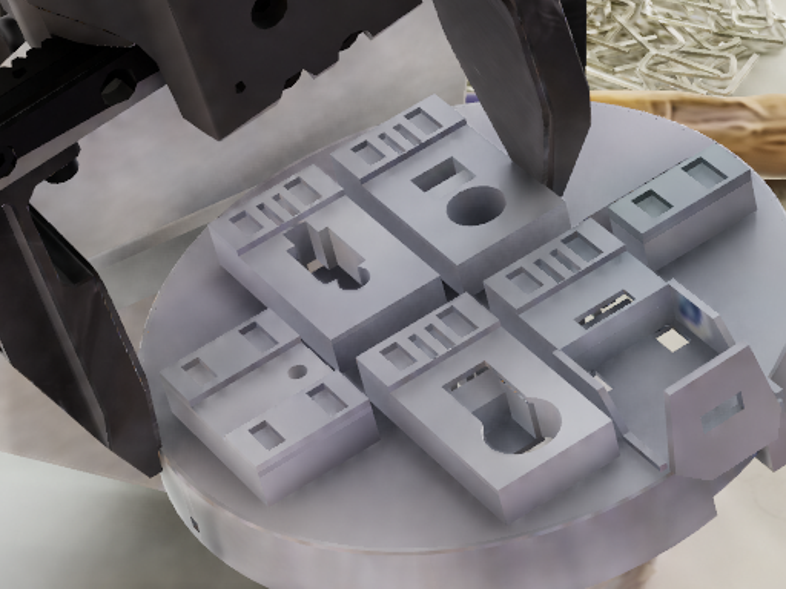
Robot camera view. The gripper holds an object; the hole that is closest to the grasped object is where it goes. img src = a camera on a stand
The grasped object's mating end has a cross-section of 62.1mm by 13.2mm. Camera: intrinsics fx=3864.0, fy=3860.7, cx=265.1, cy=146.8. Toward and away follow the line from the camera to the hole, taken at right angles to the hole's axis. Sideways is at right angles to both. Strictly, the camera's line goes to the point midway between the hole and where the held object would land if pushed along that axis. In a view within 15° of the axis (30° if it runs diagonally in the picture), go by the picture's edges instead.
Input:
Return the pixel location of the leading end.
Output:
(297, 192)
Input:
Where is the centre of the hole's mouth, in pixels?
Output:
(240, 224)
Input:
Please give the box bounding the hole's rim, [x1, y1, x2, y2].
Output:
[82, 126, 393, 326]
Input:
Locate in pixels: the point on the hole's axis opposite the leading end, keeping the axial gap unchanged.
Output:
(254, 238)
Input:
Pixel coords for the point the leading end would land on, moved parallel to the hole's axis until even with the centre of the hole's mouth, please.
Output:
(282, 178)
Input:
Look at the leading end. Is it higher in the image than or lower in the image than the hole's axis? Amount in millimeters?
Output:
Higher, 11 mm
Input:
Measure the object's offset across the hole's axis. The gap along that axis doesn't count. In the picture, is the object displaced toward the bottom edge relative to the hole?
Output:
No
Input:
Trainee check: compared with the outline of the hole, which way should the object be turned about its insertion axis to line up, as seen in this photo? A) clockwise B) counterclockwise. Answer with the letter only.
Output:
A
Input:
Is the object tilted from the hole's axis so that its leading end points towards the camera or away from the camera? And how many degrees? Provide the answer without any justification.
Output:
Away, 10 degrees
